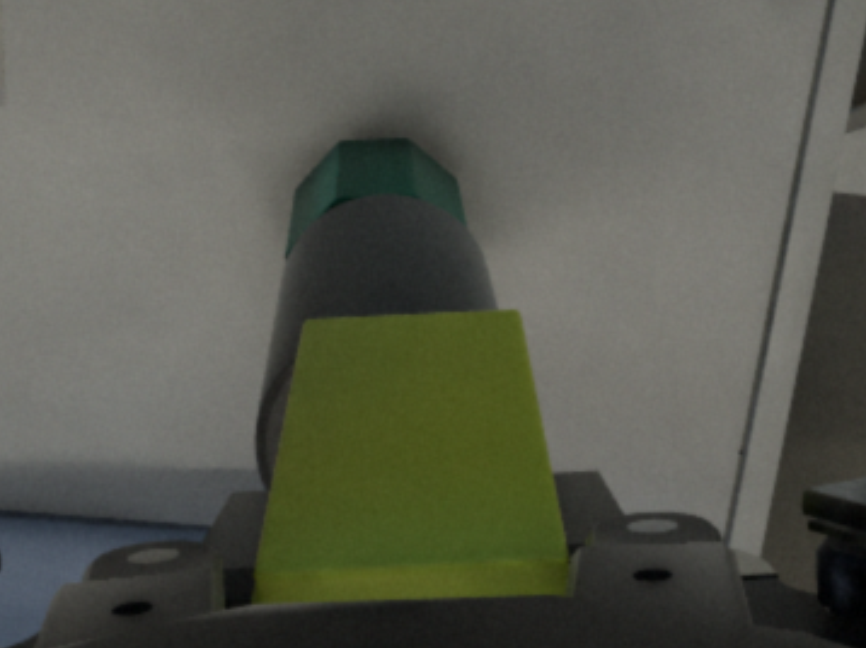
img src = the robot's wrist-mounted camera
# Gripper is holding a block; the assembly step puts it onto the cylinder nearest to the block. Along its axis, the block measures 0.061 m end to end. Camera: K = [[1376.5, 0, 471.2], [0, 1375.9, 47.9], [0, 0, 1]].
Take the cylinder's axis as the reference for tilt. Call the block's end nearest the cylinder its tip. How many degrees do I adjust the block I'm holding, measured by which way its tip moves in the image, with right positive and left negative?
-2°
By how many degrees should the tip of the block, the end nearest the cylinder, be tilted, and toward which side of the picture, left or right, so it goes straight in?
2° to the left
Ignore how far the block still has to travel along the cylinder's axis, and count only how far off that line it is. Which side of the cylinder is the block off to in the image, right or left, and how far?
Right, 4 mm
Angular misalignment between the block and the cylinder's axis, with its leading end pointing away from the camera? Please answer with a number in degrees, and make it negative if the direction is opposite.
2
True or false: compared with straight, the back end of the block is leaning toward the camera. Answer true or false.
true
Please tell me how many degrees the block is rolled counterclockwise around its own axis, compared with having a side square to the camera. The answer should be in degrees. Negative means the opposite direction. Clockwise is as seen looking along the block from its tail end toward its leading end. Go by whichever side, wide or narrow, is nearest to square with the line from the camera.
2
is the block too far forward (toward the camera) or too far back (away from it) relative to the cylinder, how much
too far forward, 20 mm
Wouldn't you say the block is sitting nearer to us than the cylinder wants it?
Yes
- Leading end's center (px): (416, 413)
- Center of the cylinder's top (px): (390, 444)
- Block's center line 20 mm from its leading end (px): (417, 488)
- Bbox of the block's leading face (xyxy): [302, 306, 526, 518]
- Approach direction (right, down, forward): [-0.08, -0.23, 0.97]
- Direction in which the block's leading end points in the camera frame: [-0.04, -0.20, 0.98]
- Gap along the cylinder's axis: 29 mm
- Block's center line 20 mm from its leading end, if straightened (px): (422, 493)
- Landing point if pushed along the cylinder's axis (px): (409, 325)
